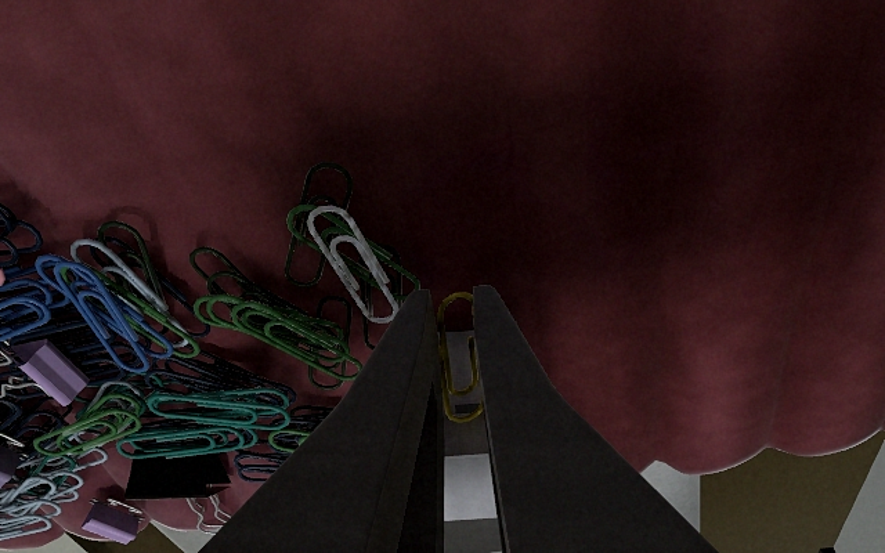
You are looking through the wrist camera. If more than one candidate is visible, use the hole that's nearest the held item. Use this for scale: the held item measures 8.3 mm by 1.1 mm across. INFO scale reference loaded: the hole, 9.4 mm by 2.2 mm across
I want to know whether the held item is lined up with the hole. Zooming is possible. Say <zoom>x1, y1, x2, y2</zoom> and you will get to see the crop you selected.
<zoom>380, 260, 580, 460</zoom>
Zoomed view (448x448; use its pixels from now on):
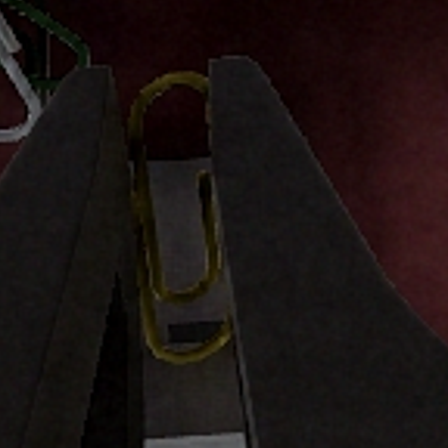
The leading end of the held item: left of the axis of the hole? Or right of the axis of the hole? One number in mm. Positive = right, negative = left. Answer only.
-2
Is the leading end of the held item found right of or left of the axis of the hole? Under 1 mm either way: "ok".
left
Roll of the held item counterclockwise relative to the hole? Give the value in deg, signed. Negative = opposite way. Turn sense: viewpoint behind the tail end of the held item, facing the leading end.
21
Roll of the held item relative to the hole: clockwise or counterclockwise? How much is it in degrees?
counterclockwise, 21°
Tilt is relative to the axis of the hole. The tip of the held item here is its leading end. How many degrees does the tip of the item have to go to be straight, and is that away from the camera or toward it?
5°, away from the camera
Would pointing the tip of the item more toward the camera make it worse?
Yes
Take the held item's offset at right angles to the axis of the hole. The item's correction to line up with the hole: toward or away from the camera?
Away
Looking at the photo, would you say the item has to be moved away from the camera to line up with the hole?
Yes
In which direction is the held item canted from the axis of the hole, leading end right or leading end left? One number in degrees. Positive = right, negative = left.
1
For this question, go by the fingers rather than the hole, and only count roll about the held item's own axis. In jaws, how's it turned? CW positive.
-22°
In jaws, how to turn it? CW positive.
+22°
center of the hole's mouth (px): x=218, y=330
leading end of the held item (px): x=198, y=358
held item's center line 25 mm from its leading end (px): x=167, y=125
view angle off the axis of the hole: 38°
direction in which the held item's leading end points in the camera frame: [0.11, 0.81, 0.57]
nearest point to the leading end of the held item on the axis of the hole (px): x=217, y=325
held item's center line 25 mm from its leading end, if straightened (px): x=174, y=146
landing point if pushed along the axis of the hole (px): x=198, y=363
